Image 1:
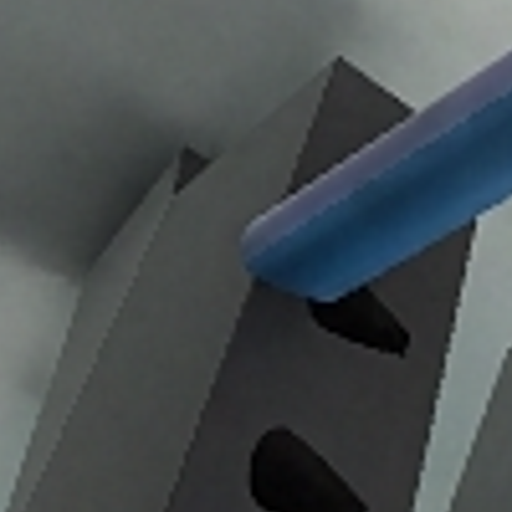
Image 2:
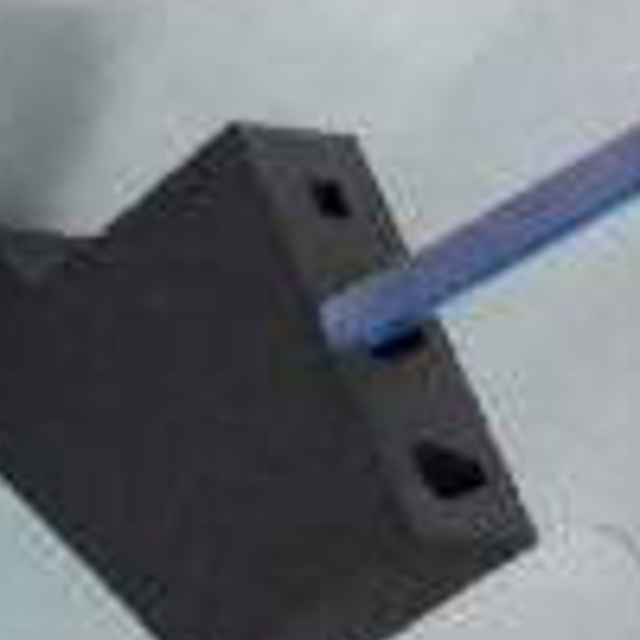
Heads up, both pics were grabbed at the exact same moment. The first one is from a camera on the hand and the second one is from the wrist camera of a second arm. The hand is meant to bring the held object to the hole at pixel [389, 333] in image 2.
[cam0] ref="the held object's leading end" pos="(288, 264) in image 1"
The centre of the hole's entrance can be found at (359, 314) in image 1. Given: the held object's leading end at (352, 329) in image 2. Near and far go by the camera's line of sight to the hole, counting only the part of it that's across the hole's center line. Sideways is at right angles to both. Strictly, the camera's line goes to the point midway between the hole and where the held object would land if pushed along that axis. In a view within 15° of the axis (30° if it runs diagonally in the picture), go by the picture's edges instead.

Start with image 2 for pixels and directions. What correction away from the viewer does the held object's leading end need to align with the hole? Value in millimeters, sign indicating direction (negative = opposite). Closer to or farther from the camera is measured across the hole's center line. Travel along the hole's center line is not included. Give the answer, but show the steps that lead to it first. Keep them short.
Image 2: leading end at (352, 329), hole at (389, 333)
Image 1: leading end at (288, 264), hole at (359, 314)
Let g be the gap along the axis, d the offset away from image 2's camera, and s the offset downward in image 2
s ≈ -3.5 mm
In image 2 it looks -3.4 mm out along the axis: 0.88 g + 0.48 d = -3.4
In image 1 it looks -9.4 mm across the axis (down is positive): 0.57 d + 0.82 s = -9.4
Solving: g = 2.4 mm, d = -11.5 mm
Final answer: 11.5
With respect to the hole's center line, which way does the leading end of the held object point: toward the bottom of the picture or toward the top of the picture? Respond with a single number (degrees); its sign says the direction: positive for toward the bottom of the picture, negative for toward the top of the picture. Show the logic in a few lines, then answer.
Leading end at (352, 329)
30 mm back along its center line: (534, 226)
If it were straight, that would be at (523, 201)
The difference has a component of 26.8 px toward the bottom of the picture
At about 7.38 px/mm, that's 26.8 / 7.38 = 3.6 mm
Its back end leans asin(3.6 / 30) = 7° that way, so its leading end points toward the top of the picture
Final answer: -7
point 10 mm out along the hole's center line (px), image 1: (412, 276)
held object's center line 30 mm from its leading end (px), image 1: (450, 163)
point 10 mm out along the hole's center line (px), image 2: (444, 292)
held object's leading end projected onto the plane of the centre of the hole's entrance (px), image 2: (340, 338)
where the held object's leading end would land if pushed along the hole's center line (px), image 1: (277, 273)
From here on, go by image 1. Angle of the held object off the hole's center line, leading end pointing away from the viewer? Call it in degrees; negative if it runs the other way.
6
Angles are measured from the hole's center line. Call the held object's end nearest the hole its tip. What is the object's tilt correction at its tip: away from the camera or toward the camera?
The tip needs 6° toward the camera.
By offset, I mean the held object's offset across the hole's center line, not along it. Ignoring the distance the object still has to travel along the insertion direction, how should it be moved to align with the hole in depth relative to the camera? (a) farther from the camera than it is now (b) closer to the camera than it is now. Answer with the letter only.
a
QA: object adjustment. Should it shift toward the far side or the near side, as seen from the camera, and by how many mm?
Far side, 7.0 mm
